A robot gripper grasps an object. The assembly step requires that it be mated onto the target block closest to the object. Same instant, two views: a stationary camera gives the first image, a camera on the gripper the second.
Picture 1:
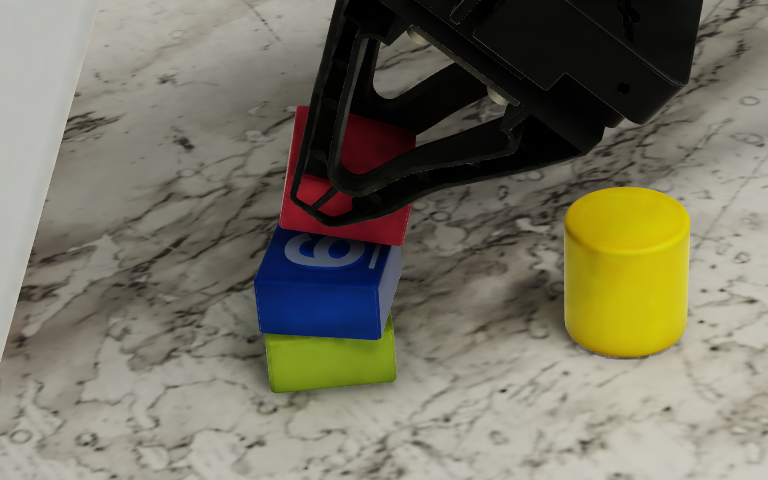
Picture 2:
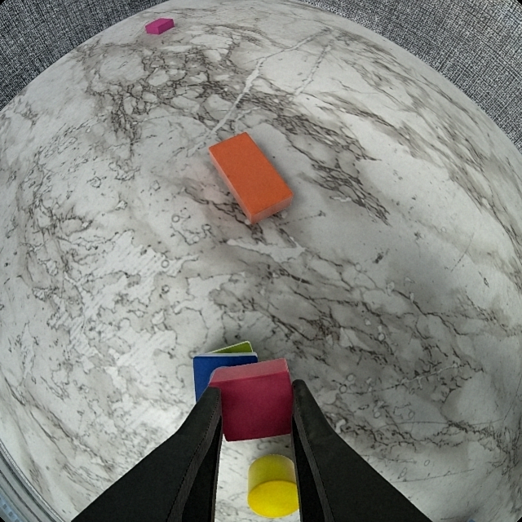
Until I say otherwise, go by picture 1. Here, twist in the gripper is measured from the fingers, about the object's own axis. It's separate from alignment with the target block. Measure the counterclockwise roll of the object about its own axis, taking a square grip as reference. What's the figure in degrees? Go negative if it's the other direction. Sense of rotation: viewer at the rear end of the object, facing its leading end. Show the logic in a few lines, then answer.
Across its leading end, its midline runs from (283, 190) to (404, 209)
Square in the fingers, that would run from (285, 184) to (403, 216)
So it's rolled about 10° counterclockwise
So: 10
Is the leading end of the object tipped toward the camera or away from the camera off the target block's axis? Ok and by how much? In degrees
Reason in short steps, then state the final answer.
If it were straight, the object would be seen about 59° from end-on
It's seen about 53° from end-on
Its rear end leans 59 - 53 = 6° toward the camera, so its leading end points away from the camera
So: away, 6°
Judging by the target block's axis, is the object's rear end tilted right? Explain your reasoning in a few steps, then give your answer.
Leading end at (344, 200)
10 mm back along its center line: (350, 167)
If it were straight, that would be at (341, 164)
The difference has a component of 8.8 px right
At about 4.22 px/mm, that's 8.8 / 4.22 = 2.1 mm
Its rear end leans asin(2.1 / 10) = 12° that way, so its leading end points left
So: yes
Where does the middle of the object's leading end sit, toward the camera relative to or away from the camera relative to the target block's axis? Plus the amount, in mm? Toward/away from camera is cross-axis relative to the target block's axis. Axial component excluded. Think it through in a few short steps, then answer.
Picture 1: leading end at (344, 200), target block at (327, 248)
Picture 2: leading end at (256, 392), target block at (226, 387)
Let g be the gap along the axis, d the offset away from picture 1's camera, and s the offset to the right in picture 1
s ≈ 4.9 mm
In picture 1 it looks 11.2 mm out along the axis: 0.84 g + 0.54 d = 11.2
In picture 2 it looks 13.0 mm across the axis (right is positive): 0.78 d + 0.63 s = 13.0
Solving: g = 5.2 mm, d = 12.7 mm
So: away, 12.7 mm
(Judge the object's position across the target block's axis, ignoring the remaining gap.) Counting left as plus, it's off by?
-4.9 mm
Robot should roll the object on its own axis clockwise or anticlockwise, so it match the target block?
clockwise
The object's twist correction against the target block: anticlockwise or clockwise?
The twist correction is clockwise.
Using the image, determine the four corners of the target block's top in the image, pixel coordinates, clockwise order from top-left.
(280, 211), (400, 217), (377, 287), (251, 280)
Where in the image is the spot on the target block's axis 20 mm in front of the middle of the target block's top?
(321, 175)
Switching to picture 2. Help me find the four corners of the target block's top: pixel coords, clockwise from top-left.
(192, 356), (257, 355), (261, 415), (196, 416)
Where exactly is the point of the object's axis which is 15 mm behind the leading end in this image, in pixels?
(255, 410)
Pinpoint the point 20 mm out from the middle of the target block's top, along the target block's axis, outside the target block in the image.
(221, 399)
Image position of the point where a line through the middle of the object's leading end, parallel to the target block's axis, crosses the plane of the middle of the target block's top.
(256, 390)
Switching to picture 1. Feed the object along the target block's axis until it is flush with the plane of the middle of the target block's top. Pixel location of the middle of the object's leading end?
(345, 218)
